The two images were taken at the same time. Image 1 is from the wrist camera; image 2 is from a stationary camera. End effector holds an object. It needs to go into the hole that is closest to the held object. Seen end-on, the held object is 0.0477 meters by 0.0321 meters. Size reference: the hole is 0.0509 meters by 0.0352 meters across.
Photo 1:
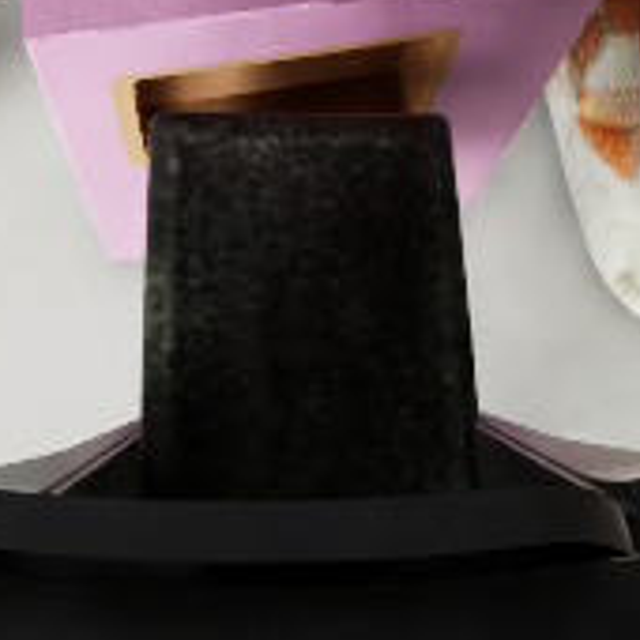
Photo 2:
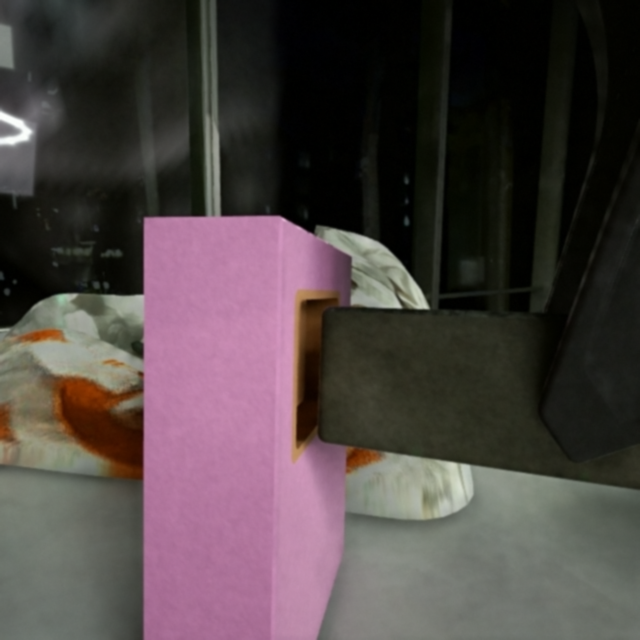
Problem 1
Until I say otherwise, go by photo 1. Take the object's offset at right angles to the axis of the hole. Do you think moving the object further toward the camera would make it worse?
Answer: No

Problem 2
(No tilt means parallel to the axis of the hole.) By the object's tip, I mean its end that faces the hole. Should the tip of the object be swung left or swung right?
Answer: It should be swung left.

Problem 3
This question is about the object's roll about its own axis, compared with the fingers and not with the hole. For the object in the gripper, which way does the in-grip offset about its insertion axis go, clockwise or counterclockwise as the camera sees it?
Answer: clockwise

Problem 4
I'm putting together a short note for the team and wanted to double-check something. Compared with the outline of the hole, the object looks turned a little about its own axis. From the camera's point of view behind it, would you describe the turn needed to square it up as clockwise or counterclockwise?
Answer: Counterclockwise

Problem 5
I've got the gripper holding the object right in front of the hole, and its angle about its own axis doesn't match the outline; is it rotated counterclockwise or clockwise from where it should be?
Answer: It's rotated 3° clockwise from where it should be.
